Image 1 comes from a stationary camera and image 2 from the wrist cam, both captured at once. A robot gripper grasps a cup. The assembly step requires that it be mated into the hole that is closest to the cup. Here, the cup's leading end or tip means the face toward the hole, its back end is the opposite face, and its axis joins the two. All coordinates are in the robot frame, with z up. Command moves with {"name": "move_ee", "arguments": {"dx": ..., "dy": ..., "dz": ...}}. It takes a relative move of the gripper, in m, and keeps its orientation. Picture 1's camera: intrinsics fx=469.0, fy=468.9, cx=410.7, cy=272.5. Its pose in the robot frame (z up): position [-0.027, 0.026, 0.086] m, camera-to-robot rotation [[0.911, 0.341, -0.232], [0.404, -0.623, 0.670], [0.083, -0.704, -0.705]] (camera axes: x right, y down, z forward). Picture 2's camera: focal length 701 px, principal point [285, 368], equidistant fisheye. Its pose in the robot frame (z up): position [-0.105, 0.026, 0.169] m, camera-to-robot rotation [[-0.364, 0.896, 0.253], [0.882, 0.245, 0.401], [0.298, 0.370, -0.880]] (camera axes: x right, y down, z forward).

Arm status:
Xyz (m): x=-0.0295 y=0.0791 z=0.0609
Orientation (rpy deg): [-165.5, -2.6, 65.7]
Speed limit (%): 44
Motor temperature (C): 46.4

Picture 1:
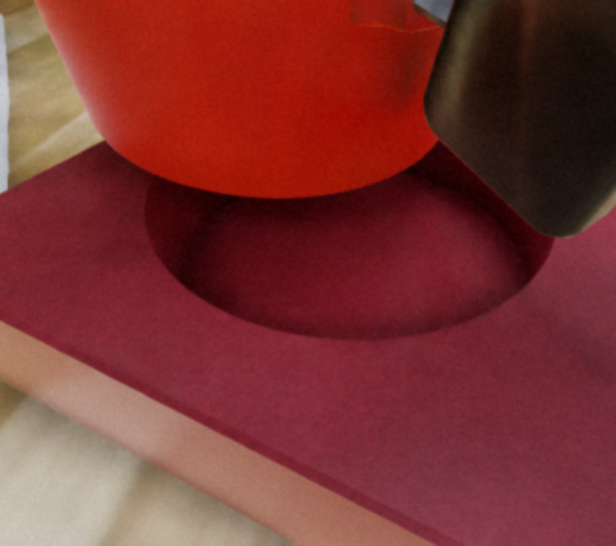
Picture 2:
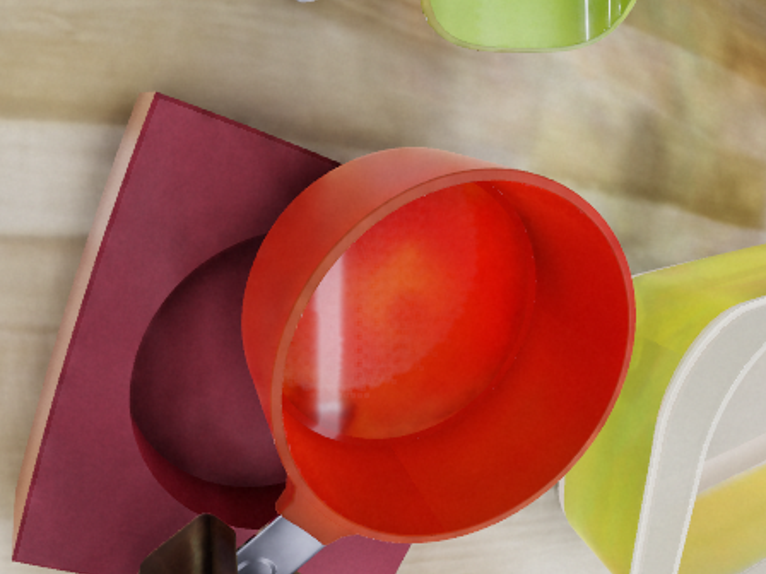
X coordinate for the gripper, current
-0.0295 m

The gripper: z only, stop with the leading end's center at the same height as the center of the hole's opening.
{"name": "move_ee", "arguments": {"dx": 0.0000, "dy": 0.0000, "dz": -0.0050}}

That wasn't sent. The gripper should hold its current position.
{"name": "move_ee", "arguments": {"dx": 0.0000, "dy": 0.0000, "dz": 0.0000}}
